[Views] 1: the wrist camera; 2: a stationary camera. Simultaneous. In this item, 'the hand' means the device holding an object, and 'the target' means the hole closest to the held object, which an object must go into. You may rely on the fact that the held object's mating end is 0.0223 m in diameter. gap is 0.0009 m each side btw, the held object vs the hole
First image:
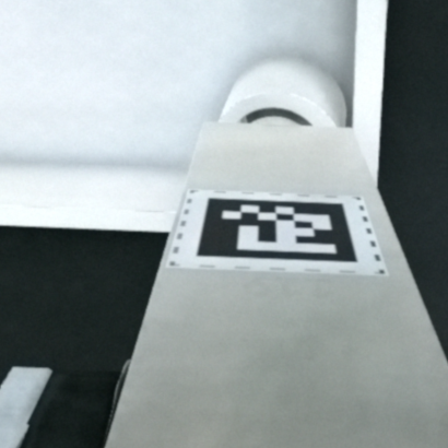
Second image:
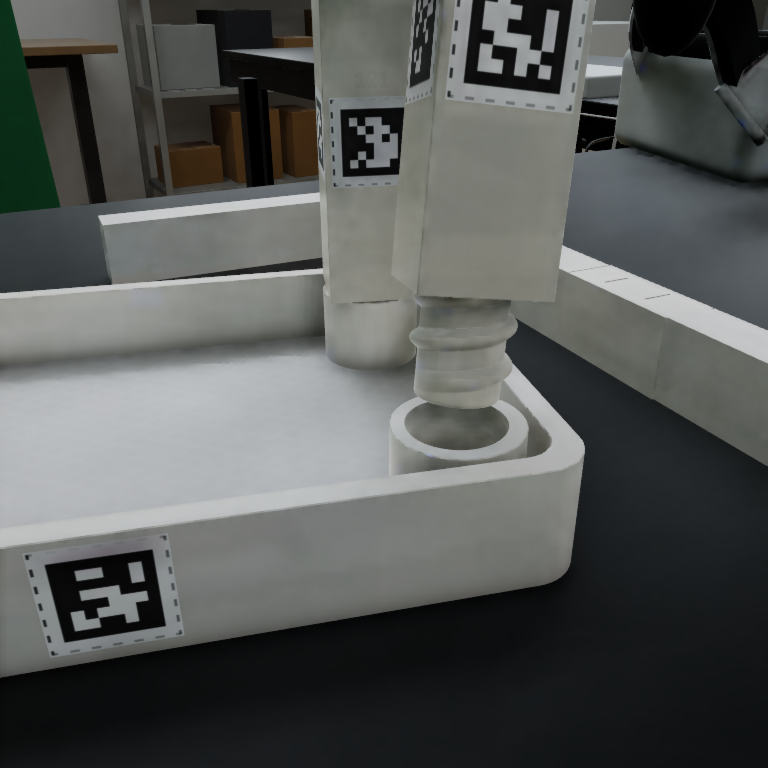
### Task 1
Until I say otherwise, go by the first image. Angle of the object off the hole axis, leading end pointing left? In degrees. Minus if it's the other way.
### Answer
5

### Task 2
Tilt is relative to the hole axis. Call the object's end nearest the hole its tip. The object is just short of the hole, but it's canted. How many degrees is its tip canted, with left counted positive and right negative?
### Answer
+5°

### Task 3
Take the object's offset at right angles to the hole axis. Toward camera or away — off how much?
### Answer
2.0 mm toward the camera.

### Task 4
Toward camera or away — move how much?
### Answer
2.0 mm away from the camera.

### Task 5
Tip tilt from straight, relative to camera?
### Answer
11° away from the camera.

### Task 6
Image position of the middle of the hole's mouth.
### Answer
(275, 152)

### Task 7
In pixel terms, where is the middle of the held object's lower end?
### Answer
(273, 156)

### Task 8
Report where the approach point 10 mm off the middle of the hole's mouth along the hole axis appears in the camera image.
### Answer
(270, 172)

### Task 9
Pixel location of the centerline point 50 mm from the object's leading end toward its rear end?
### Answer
(276, 243)

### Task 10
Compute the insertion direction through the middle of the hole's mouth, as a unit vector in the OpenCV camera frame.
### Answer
[0.11, -0.52, 0.85]

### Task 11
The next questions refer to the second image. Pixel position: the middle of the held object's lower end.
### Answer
(455, 397)

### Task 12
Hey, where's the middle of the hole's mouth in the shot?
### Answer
(456, 422)

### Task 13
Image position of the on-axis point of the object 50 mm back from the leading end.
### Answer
(479, 177)

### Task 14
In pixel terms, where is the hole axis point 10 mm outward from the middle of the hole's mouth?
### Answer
(457, 384)

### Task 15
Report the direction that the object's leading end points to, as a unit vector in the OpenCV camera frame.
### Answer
[-0.08, 0.96, 0.27]

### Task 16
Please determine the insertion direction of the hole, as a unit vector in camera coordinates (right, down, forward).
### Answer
[0.01, 0.90, 0.45]

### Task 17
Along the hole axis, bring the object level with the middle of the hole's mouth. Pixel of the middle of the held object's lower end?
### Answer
(455, 418)

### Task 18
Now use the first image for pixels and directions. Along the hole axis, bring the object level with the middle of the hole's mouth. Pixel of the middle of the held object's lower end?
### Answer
(276, 145)

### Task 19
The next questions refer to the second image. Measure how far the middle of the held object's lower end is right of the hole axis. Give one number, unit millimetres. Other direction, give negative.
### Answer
-0.4
